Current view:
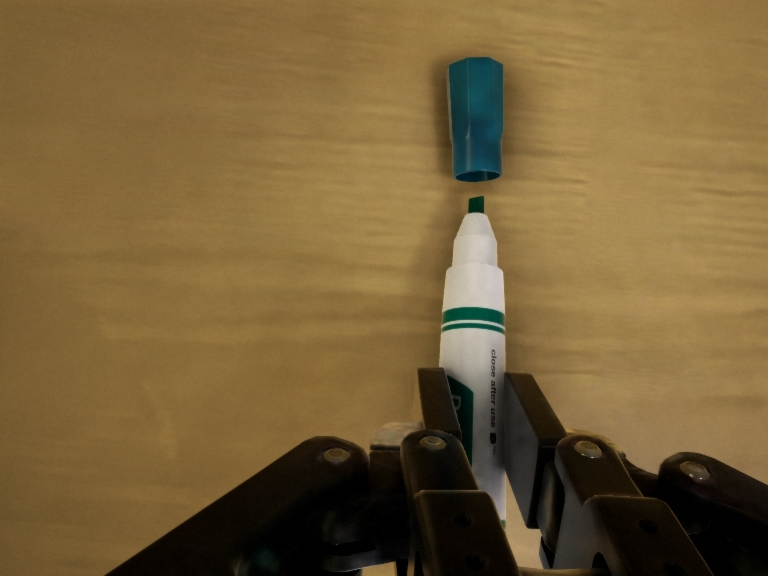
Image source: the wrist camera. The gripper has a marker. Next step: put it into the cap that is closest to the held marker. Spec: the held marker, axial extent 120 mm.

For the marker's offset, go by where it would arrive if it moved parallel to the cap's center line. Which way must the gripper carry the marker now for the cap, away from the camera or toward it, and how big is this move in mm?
Away from the camera, 2.7 mm.
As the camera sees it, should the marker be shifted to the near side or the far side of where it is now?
the far side
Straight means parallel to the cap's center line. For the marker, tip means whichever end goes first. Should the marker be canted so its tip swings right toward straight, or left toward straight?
Left
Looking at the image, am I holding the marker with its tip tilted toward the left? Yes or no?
No
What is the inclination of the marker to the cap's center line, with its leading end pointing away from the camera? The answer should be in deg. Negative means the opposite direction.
14
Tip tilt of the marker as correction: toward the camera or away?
As correction, the tip should be tilted 14° toward the camera.
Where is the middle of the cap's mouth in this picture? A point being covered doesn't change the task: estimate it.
(477, 176)
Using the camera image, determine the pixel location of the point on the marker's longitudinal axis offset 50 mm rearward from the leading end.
(473, 363)
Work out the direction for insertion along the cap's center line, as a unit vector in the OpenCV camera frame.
[-0.02, -1.00, 0.07]
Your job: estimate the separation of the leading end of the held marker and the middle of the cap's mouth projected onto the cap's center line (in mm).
5.9 mm
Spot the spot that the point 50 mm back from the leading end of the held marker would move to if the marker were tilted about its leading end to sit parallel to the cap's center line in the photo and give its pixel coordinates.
(483, 367)
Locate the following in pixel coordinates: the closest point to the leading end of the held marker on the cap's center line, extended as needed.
(478, 196)
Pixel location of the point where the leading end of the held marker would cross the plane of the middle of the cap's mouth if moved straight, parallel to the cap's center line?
(477, 174)
